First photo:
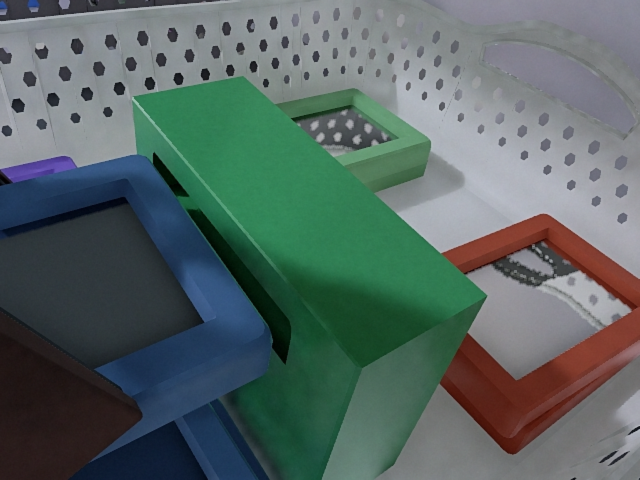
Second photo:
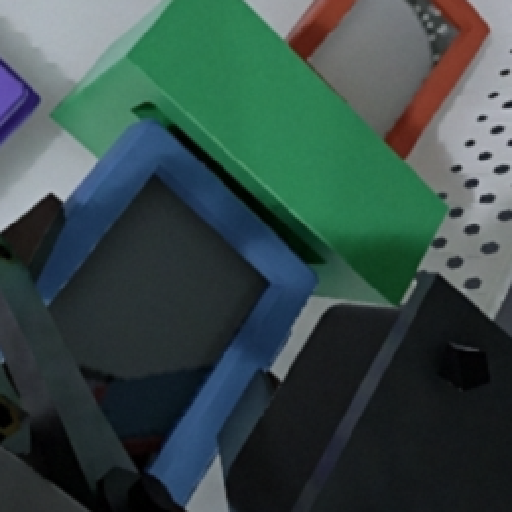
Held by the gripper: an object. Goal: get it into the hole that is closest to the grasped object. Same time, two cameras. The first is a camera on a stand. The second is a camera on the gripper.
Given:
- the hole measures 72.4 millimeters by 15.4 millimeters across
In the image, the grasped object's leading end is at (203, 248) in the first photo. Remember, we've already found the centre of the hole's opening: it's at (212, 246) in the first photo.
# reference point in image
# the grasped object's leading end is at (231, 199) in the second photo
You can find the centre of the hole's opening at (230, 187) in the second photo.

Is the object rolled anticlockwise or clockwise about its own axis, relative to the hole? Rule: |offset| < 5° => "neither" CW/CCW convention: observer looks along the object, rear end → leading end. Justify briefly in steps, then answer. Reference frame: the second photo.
Across its leading end, its midline runs from (144, 116) to (311, 276)
Matched to the hole, that would run from (143, 116) to (313, 276)
So it's rolled about 2° clockwise
So: neither
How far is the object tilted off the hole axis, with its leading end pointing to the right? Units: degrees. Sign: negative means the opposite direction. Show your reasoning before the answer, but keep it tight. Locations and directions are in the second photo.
Leading end at (231, 199)
50 mm back along its center line: (125, 347)
If it were straight, that would be at (128, 350)
The difference has a component of 4.4 px to the left
At about 3.9 px/mm, that's 4.4 / 3.9 = 1.1 mm
Its rear end leans asin(1.1 / 50) = 1° that way, so its leading end points to the right
So: 1
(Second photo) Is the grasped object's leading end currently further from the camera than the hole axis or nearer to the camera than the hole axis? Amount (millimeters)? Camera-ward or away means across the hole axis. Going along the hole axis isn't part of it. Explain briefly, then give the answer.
The second photo: leading end at (231, 199), hole at (230, 187)
The first photo: leading end at (203, 248), hole at (212, 246)
Let g be the gap along the axis, d the offset away from the second photo's camera, and s the offset to the right in the second photo
s ≈ 2.2 mm
In the second photo it looks 2.6 mm out along the axis: 0.94 g + 0.35 d = 2.6
In the first photo it looks -0.4 mm across the axis (down is positive): 0.88 d + 0.47 s = -0.4
Solving: g = 3.4 mm, d = -1.6 mm
So: nearer, 1.6 mm
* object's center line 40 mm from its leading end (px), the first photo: (35, 306)
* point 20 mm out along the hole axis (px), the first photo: (138, 273)
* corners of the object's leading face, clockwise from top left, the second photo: (135, 119), (154, 112), (325, 278), (297, 274)
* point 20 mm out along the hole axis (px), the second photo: (192, 242)
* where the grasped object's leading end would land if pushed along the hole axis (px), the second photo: (237, 190)
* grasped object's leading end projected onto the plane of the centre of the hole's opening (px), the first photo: (215, 244)
